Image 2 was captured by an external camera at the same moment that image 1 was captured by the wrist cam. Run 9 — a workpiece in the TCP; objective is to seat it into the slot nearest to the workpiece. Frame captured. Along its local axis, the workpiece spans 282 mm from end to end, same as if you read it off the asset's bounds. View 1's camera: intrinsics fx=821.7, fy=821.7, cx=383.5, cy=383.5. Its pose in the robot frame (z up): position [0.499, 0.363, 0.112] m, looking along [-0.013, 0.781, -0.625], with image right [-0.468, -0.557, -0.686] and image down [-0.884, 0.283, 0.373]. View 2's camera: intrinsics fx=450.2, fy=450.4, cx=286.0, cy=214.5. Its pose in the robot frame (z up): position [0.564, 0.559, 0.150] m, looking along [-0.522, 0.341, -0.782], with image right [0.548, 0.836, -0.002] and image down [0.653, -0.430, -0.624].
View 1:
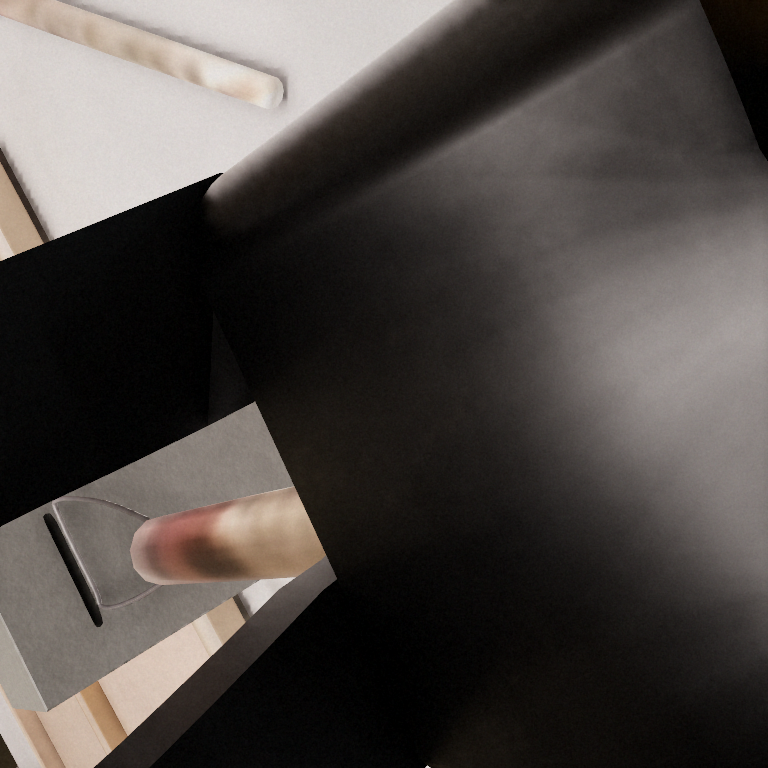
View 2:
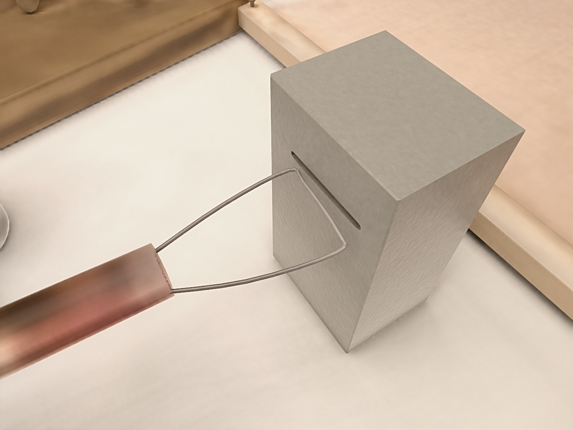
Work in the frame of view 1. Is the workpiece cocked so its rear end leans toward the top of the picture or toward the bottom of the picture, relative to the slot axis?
down
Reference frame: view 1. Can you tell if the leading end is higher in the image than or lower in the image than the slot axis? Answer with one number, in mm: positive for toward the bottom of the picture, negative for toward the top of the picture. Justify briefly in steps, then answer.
Leading end at [76, 555], slot at [74, 569]
Gap along the axis ≈ 2.7 mm
Pushed straight in, it lands at [74, 556]
Its miss has a component of 11.8 px toward the top of the picture
Scale that way ≈ 3.36 px/mm
Offset = 11.8 / 3.36 = 3.5 mm
So: -3.5
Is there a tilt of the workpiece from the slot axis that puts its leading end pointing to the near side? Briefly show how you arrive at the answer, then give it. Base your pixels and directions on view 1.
Leading end at [76, 555]
50 mm back along its center line: [154, 543]
If it were straight, that would be at [129, 531]
The difference has a component of 19.4 px to the far side
At about 3.97 px/mm, that's 19.4 / 3.97 = 4.9 mm
Its rear end leans asin(4.9 / 50) = 6° that way, so its leading end points to the near side
So: yes
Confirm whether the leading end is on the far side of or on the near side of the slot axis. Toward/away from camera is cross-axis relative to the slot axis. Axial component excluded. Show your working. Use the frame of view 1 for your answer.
View 1: leading end at [76, 555], slot at [74, 569]
View 2: leading end at [322, 202], slot at [323, 188]
Let g be the gap along the axis, d the offset away from view 1's camera, and s the offset downward in view 1
s ≈ -3.5 mm
In view 1 it looks 2.0 mm out along the axis: 0.26 g + 0.97 d + 0.02 s = 2.0
In view 2 it looks 2.3 mm out along the axis: 0.9 g + 0.38 d + 0.21 s = 2.3
Solving: g = 2.8 mm, d = 1.4 mm
So: far side
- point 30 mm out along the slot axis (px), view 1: [103, 557]
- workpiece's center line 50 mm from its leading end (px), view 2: [172, 271]
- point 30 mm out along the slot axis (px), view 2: [241, 230]
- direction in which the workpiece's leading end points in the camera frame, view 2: [0.89, -0.41, 0.21]
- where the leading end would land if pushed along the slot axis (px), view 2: [329, 199]
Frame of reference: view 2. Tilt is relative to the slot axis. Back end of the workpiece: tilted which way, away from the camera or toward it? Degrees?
Away from the camera, 8°
